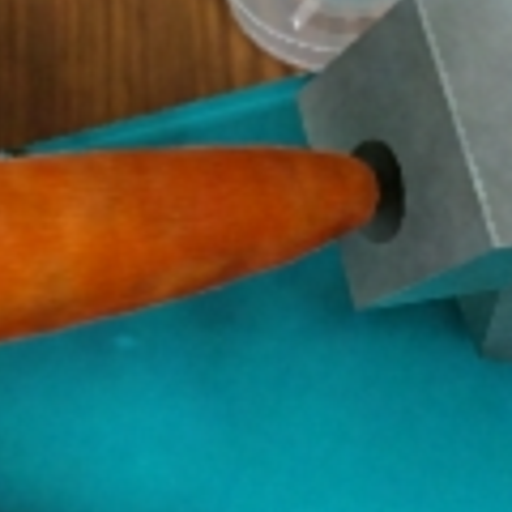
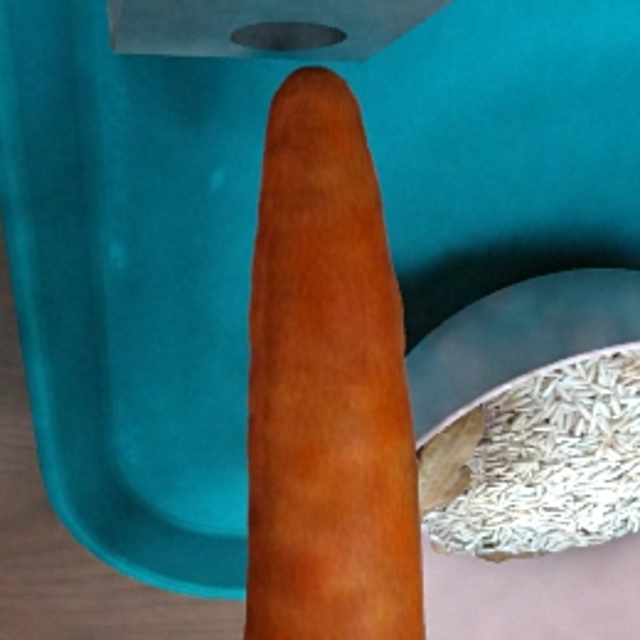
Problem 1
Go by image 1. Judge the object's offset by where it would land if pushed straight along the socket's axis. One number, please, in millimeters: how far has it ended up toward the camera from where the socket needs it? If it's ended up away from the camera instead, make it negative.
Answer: +5 mm
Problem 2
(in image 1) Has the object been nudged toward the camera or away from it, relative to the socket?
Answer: Toward it
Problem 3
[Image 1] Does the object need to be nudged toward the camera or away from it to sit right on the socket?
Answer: Away from it
